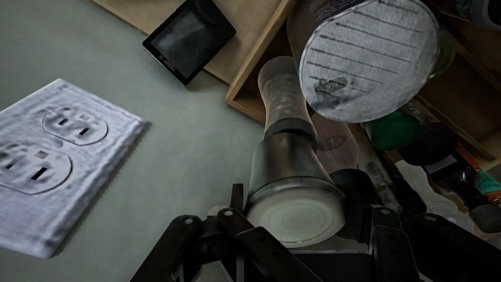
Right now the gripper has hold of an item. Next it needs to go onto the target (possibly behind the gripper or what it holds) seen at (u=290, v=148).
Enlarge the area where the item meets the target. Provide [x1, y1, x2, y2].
[210, 100, 380, 270]
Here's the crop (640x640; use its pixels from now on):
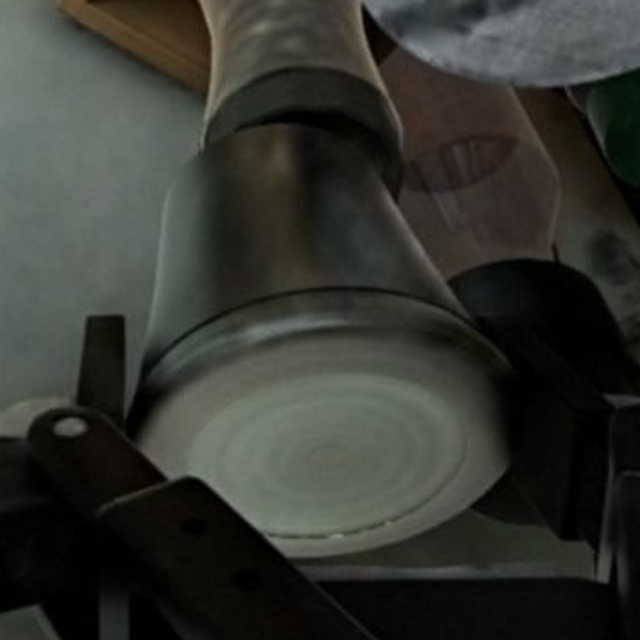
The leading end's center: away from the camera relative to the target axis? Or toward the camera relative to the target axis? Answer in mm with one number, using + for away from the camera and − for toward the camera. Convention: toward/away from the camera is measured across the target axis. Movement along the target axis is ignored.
0.2
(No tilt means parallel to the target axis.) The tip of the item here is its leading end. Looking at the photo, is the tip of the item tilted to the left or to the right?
To the left.
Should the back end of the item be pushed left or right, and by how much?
Left, 5°
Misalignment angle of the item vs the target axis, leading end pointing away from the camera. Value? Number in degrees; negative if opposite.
0
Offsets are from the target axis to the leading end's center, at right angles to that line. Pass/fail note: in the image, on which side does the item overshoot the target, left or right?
Left
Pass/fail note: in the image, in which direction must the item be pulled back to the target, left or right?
Right
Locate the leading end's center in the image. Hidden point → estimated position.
[272, 213]
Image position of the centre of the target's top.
[304, 184]
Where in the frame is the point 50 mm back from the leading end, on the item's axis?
[312, 404]
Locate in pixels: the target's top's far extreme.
[310, 254]
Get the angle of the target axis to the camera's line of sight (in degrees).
40°
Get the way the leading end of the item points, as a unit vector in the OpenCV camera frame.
[-0.03, -0.60, 0.80]
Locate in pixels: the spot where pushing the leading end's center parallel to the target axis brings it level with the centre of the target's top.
[270, 188]
